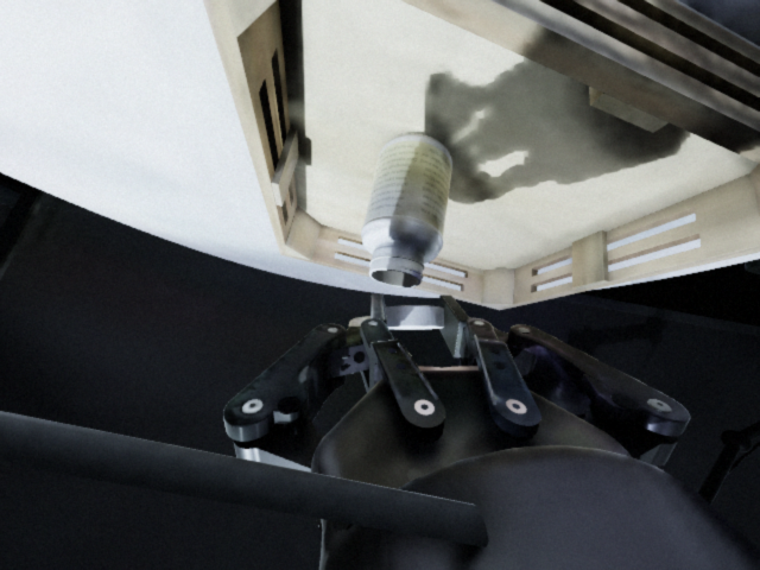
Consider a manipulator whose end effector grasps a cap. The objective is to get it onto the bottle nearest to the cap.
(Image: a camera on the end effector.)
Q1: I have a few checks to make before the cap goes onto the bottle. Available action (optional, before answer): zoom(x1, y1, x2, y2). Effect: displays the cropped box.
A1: zoom(300, 220, 490, 410)
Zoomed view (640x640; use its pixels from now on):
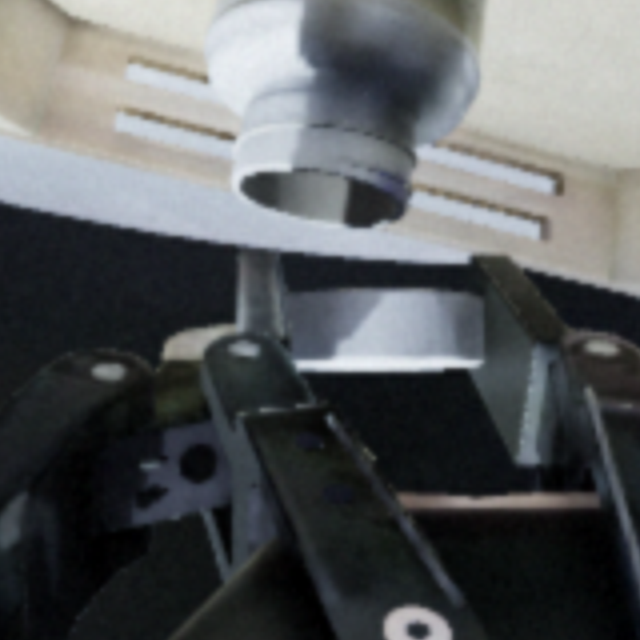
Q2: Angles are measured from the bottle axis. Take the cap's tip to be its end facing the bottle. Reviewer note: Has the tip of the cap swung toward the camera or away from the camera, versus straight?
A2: The tip has swung 5° toward the camera.
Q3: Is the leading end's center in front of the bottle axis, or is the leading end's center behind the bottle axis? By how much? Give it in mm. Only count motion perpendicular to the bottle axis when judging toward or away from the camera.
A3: Hard to tell from this view: somewhere between 7 mm in front and 4 mm behind. A closer look or another angle would help.
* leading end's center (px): [373, 302]
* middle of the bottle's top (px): [317, 199]
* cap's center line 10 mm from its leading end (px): [374, 357]
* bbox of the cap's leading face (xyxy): [264, 288, 485, 313]
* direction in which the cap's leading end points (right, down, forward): [0.00, -0.98, 0.20]
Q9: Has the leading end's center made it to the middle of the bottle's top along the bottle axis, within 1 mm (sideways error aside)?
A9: no
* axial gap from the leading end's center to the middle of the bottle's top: 20 mm
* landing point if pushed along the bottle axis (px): [388, 202]
